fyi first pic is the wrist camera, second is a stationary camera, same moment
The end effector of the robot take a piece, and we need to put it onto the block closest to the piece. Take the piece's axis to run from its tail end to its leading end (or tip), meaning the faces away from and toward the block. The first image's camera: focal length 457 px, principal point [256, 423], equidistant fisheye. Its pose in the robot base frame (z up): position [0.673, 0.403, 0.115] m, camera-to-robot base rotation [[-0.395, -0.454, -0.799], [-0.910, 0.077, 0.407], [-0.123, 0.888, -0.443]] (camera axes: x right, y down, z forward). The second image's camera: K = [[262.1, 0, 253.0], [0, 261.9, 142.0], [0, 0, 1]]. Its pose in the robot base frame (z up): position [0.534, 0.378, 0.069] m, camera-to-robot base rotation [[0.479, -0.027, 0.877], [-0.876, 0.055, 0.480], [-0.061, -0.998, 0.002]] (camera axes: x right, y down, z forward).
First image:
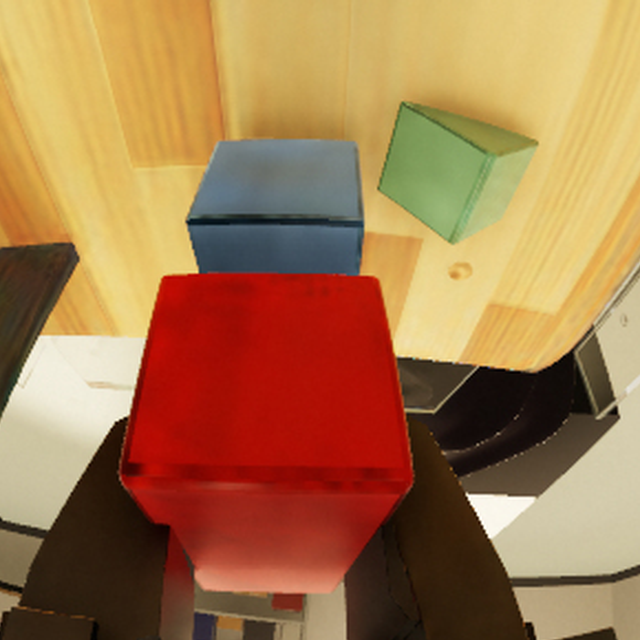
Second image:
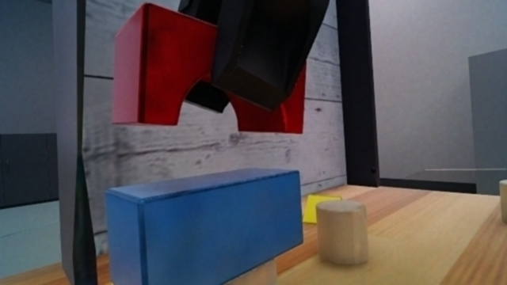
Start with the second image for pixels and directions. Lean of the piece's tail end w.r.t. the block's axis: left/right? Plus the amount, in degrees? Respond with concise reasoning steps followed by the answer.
Leading end at [216, 129]
10 mm back along its center line: [217, 101]
If it were straight, that would be at [214, 101]
The difference has a component of 3.0 px right
At about 2.87 px/mm, that's 3.0 / 2.87 = 1.0 mm
Its tail end leans asin(1.0 / 10) = 6° that way, so its leading end points left
Final answer: Right, 6°
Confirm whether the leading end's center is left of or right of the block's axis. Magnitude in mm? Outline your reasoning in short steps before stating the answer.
Leading end at [216, 129], block at [213, 178]
Gap along the axis ≈ 16.7 mm
Pushed straight on, it lands at [219, 177]
Its miss has a component of 5.7 px right
Scale that way ≈ 2.91 px/mm
Offset = 5.7 / 2.91 = 2.0 mm
Final answer: Right, 2.0 mm
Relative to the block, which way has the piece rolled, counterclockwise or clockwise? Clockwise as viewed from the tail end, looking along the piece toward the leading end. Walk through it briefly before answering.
Across its leading end, its midline runs from [122, 123] to [277, 133]
Matched to the block, that would run from [124, 123] to [274, 133]
So it's rolled about 3° clockwise
Final answer: Clockwise
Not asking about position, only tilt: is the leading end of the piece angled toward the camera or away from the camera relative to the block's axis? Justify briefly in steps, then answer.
Leading end at [216, 129]
10 mm back along its center line: [217, 101]
If it were straight, that would be at [214, 101]
The difference has a component of 0.2 px toward the camera
At about 0.47 px/mm, that's 0.2 / 0.47 = 0.4 mm
Its tail end leans asin(0.4 / 10) = 2° that way, so its leading end points away from the camera
Final answer: Away
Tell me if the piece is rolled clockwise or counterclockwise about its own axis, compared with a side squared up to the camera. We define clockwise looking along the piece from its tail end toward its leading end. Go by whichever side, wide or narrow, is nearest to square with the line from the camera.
Counterclockwise
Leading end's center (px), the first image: [271, 400]
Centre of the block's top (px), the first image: [281, 336]
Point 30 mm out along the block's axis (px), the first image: [265, 474]
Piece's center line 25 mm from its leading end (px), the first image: [267, 535]
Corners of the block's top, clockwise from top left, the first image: [180, 218], [367, 220], [343, 412], [232, 405]
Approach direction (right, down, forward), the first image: [0.12, -0.89, 0.44]
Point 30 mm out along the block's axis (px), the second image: [208, 91]
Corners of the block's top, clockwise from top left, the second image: [103, 189], [250, 167], [301, 169], [137, 200]
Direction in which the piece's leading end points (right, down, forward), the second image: [-0.05, 1.00, 0.02]
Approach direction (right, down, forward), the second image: [0.06, 1.00, 0.00]
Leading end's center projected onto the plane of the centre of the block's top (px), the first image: [279, 328]
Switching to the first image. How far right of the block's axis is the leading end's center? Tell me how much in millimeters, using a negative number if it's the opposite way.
-0.6
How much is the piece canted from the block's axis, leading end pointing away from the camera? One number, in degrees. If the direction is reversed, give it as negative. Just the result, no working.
4
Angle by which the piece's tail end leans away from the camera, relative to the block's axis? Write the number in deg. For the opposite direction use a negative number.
-4
